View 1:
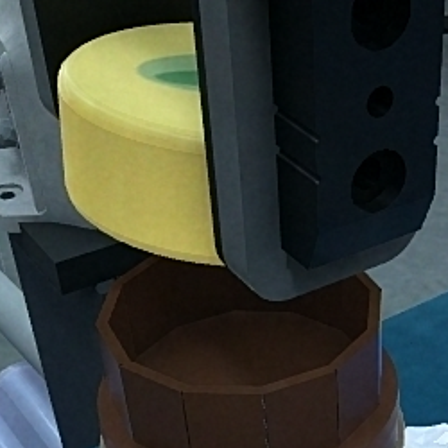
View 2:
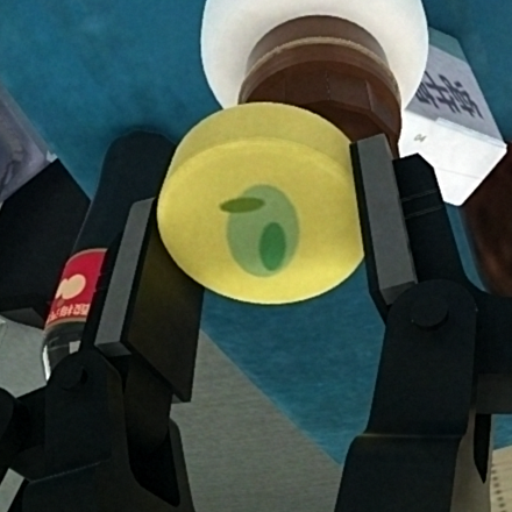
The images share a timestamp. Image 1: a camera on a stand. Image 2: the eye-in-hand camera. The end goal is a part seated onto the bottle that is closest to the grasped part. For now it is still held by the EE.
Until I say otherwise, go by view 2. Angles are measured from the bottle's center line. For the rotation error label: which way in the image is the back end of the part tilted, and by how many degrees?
Left, 3°
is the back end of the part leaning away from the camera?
no
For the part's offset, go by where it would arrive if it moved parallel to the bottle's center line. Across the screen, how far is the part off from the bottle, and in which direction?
11.6 mm to the left
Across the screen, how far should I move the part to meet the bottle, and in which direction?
11.6 mm to the right
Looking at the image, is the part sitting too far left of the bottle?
Yes
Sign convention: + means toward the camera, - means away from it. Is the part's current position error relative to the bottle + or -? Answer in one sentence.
The error is +.
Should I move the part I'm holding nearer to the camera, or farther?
I should move it farther.
